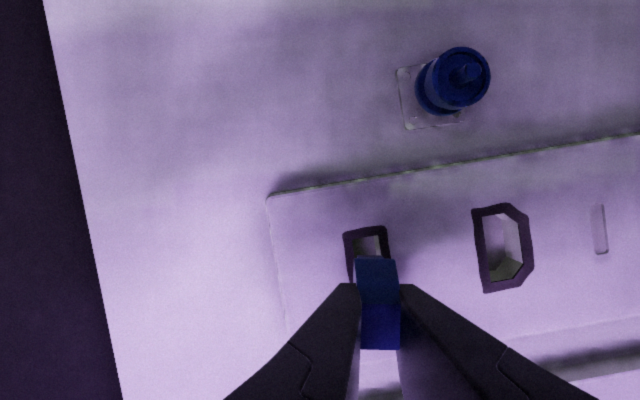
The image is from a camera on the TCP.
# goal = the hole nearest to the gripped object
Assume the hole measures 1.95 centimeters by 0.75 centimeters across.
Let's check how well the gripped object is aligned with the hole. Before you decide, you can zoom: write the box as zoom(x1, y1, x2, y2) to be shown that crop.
zoom(290, 190, 450, 350)
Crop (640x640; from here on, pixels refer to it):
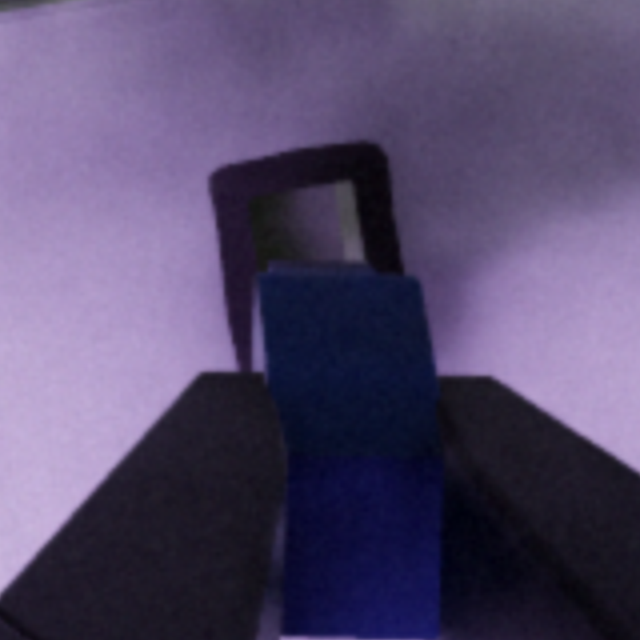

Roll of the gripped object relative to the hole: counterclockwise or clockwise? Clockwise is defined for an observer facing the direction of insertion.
Clockwise

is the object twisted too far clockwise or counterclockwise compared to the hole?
clockwise

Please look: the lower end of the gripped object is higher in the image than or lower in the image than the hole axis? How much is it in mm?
3.6 mm lower

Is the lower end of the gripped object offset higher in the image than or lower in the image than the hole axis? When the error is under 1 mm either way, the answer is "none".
Lower

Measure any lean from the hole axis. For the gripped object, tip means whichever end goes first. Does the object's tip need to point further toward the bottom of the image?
Yes

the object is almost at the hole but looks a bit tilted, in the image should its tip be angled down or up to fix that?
its tip should be angled down.

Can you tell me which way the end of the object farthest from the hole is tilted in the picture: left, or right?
Left

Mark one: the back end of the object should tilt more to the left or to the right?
right
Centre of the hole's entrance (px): (322, 328)
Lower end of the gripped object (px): (316, 401)
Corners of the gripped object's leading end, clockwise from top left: (269, 260), (371, 262), (362, 540), (262, 538)
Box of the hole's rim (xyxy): [245, 178, 398, 477]
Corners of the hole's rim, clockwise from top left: (245, 197), (354, 178), (398, 458), (290, 477)
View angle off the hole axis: 15°
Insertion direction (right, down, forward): [-0.04, -0.07, 1.00]
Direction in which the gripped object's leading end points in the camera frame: [0.01, -0.10, 0.99]
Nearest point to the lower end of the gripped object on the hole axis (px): (334, 346)
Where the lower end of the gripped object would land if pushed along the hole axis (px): (304, 381)
